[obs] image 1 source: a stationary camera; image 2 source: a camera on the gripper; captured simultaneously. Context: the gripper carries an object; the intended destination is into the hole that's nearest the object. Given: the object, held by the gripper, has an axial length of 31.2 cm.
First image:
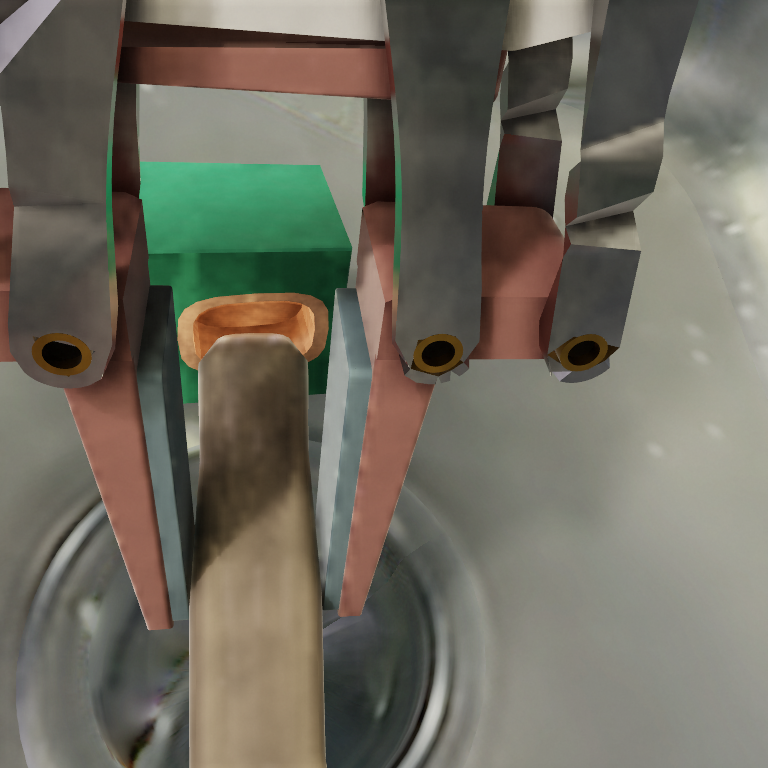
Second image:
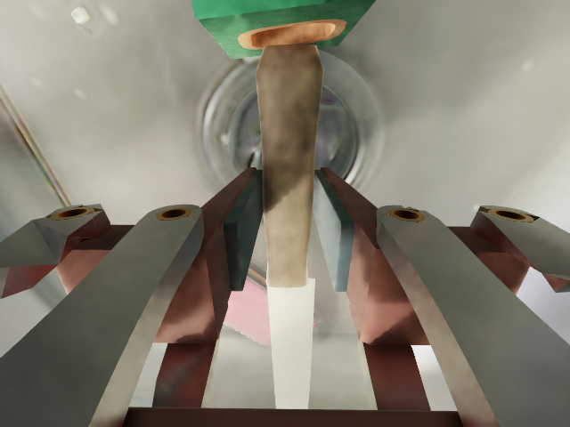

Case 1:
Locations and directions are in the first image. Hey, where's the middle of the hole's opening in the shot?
[255, 334]

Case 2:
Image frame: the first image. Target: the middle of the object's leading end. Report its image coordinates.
[254, 348]

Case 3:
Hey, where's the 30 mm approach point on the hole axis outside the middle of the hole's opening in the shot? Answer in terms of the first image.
[273, 426]

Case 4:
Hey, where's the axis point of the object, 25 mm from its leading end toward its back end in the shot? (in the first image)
[255, 428]

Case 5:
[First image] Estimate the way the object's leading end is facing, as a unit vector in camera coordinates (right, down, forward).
[-0.13, -0.72, 0.68]

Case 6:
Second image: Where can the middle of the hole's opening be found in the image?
[291, 36]

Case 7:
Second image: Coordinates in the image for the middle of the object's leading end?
[290, 44]

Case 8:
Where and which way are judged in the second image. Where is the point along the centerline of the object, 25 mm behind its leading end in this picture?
[289, 121]

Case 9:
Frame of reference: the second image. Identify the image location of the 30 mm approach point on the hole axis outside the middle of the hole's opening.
[298, 130]

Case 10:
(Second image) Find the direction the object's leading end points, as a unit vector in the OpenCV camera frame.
[0.00, -0.90, -0.44]

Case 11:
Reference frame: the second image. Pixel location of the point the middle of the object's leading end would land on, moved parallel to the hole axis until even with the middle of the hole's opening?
[289, 39]

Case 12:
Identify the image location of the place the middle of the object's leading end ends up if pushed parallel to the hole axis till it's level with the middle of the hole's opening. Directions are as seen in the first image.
[253, 343]

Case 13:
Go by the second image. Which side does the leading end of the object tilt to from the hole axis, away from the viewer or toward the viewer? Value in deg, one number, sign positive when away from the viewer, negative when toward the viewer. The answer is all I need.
-2

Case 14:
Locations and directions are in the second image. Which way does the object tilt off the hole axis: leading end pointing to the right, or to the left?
Right

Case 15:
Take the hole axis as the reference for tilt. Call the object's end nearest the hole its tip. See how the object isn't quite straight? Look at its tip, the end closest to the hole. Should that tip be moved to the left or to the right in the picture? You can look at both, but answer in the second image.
Left

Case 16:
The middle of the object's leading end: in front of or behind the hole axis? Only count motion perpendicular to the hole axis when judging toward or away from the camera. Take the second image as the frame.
Behind

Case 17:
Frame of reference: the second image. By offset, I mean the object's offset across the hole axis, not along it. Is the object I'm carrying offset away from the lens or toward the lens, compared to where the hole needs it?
It's offset away from the lens.
